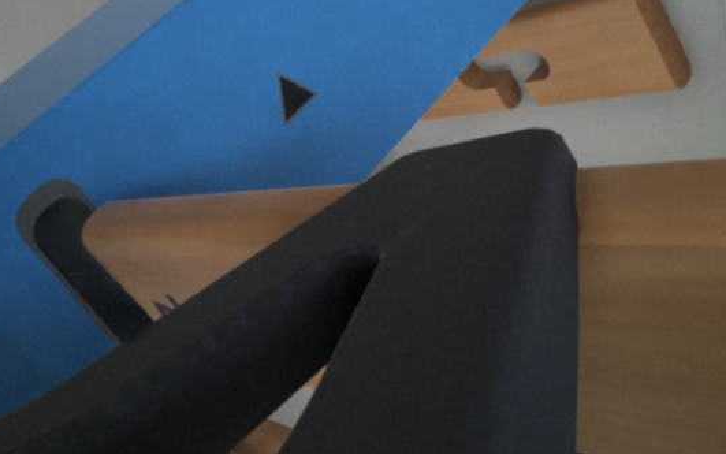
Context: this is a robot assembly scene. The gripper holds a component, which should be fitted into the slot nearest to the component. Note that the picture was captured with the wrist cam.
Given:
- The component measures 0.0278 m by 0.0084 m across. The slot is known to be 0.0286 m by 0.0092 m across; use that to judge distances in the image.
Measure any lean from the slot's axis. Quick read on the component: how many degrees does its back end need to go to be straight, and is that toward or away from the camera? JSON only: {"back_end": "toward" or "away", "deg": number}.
{"back_end": "away", "deg": 3.0}
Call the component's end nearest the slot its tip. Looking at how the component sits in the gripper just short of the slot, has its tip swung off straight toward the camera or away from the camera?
Its tip has swung 3.0° away from the camera.
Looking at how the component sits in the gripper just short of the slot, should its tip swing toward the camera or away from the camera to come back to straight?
Its tip should swing 3.0° toward the camera.
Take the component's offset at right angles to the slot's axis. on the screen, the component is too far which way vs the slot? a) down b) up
b
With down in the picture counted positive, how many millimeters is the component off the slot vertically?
-1 mm
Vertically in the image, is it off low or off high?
High
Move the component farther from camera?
No
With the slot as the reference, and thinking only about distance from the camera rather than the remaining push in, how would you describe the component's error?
Further from the camera than the target
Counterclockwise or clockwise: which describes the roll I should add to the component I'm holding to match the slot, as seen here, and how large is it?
Clockwise, 2.2°.
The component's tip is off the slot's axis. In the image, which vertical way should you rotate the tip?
Up
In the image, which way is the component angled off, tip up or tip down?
Tip down
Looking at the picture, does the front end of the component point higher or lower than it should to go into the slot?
lower
